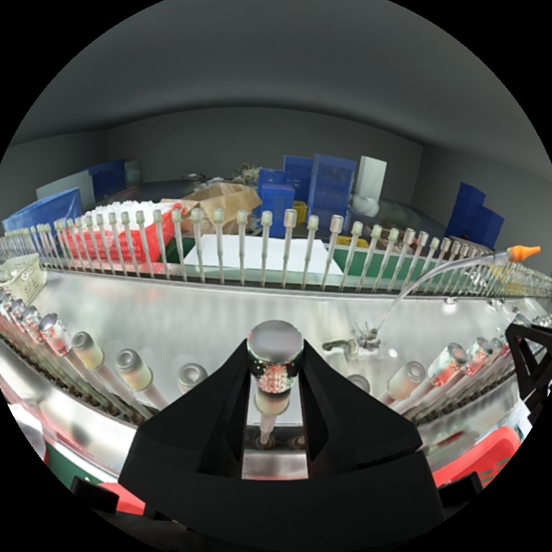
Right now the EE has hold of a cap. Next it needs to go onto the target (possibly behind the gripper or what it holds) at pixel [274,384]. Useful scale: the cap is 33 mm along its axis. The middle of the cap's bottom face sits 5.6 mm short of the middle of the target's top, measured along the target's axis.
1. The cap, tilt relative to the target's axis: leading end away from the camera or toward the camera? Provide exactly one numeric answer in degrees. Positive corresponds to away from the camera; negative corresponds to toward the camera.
1

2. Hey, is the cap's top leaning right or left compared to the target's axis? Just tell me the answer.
Left

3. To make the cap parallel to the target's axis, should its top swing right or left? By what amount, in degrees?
Right, 4 degrees

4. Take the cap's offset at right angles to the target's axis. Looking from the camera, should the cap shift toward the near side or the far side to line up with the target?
Near side

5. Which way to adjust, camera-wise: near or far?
Near.

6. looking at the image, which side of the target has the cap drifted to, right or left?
left

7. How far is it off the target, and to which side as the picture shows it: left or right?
1 mm to the left
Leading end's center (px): [274, 372]
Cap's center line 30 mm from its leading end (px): [275, 342]
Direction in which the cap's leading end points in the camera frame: [-0.02, 0.81, 0.58]
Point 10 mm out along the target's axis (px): [276, 376]
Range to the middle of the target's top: 12.3 cm
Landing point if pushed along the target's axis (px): [273, 377]
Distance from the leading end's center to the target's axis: 0.5 cm
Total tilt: 4 degrees
